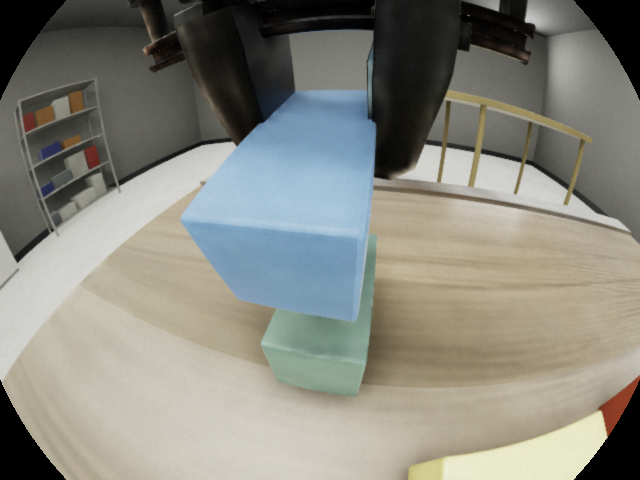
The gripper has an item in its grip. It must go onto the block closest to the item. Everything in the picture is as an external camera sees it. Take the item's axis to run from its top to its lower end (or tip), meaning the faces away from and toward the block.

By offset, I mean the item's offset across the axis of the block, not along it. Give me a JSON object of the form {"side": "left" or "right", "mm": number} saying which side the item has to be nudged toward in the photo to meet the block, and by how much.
{"side": "right", "mm": 3.0}

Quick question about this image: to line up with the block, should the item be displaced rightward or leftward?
It should be displaced rightward.

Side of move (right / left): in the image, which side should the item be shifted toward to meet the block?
Right

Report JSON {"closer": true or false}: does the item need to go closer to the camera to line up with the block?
{"closer": true}

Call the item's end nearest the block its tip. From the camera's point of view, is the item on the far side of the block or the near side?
The far side

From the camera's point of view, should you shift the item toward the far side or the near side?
The near side

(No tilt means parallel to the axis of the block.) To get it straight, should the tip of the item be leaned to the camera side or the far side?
Lean it 17° to the camera side.

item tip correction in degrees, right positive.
-3

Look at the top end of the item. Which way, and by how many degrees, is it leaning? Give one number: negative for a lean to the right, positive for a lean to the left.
+3°
